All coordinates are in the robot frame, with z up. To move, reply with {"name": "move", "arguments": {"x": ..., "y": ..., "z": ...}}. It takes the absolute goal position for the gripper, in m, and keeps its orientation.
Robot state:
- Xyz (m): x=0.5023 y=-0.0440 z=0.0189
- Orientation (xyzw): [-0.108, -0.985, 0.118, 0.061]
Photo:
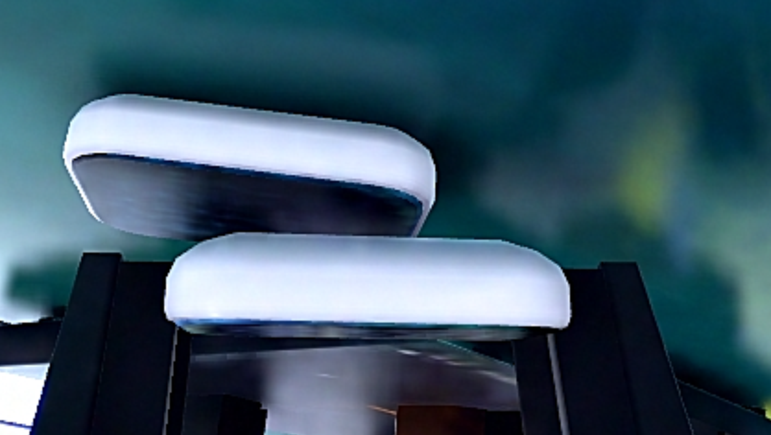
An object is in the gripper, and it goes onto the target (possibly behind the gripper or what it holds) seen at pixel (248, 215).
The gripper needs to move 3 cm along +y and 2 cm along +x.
{"name": "move", "arguments": {"x": 0.5223, "y": -0.0140, "z": 0.0189}}
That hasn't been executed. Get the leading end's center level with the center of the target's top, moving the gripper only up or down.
{"name": "move", "arguments": {"x": 0.5023, "y": -0.0440, "z": 0.0151}}
